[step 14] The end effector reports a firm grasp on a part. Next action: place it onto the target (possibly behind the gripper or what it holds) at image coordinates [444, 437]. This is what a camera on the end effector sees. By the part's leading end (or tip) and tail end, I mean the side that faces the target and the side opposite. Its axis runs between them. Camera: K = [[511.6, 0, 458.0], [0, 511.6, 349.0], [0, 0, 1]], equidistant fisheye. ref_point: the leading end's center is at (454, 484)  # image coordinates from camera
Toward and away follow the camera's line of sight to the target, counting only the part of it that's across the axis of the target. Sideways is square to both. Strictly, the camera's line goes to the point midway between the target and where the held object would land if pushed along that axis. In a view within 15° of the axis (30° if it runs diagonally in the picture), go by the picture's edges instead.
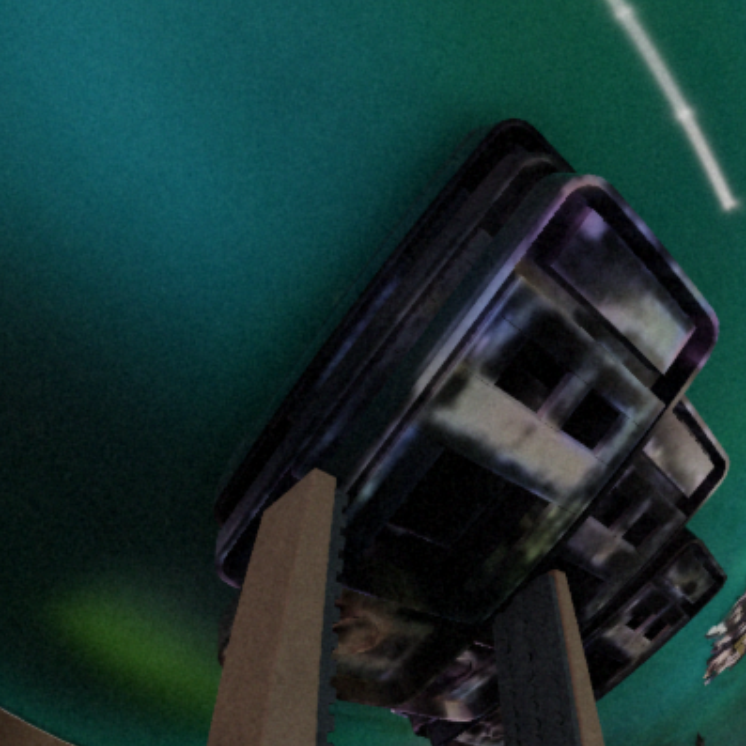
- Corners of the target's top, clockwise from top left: (539, 135), (671, 291), (379, 638), (203, 576)
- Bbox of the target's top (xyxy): [203, 135, 671, 638]
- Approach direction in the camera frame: [-0.34, -0.33, 0.88]
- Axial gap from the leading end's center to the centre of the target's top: 12.3 mm
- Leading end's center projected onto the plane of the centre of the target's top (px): (436, 456)
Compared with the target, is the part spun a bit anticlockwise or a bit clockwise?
anticlockwise
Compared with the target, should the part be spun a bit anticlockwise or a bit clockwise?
clockwise
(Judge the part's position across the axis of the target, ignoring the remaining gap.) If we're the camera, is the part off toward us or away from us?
away from us
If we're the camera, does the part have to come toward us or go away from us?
toward us
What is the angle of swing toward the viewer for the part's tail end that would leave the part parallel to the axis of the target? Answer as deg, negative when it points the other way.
0
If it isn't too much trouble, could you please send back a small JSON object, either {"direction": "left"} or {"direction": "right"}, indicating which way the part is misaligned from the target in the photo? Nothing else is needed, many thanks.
{"direction": "left"}
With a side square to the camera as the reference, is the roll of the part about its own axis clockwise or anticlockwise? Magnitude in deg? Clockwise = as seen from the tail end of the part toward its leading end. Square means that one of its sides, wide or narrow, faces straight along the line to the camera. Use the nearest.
Anticlockwise, 26 deg
